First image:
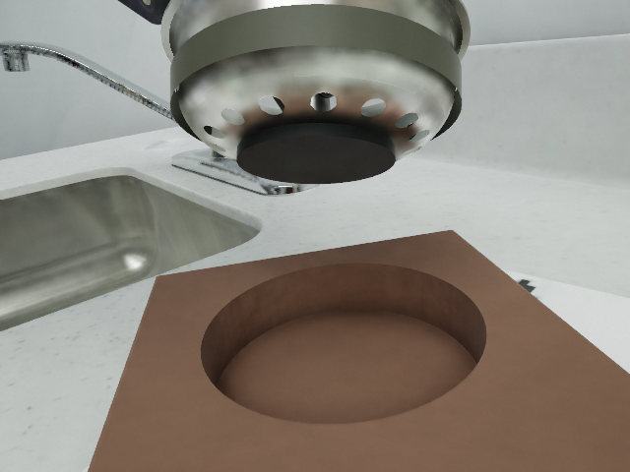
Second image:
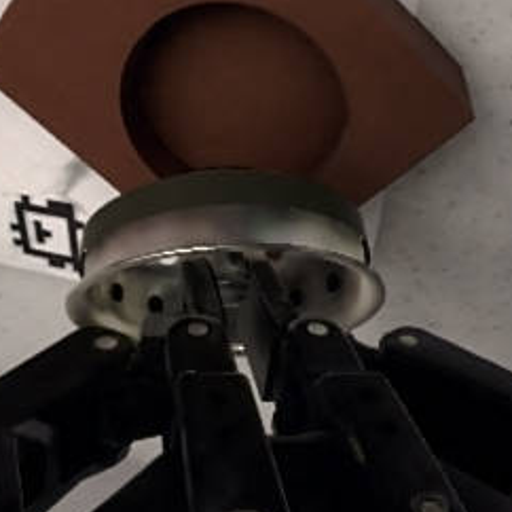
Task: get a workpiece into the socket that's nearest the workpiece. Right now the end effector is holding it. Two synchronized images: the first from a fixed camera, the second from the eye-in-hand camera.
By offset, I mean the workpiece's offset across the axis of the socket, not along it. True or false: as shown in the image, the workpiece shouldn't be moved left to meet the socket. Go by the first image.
True
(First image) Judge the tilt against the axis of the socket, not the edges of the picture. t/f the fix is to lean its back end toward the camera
true
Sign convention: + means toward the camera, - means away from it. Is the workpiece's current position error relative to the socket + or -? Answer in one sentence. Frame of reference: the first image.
The error is -.
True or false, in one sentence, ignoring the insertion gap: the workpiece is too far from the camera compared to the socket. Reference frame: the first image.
True, it is too far from the camera.
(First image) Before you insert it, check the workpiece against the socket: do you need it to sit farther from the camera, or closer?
Closer
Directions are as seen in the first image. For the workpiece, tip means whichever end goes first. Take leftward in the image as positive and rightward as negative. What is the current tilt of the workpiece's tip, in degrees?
5°
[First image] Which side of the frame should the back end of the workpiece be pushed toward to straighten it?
Left
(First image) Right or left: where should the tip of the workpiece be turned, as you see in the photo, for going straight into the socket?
right
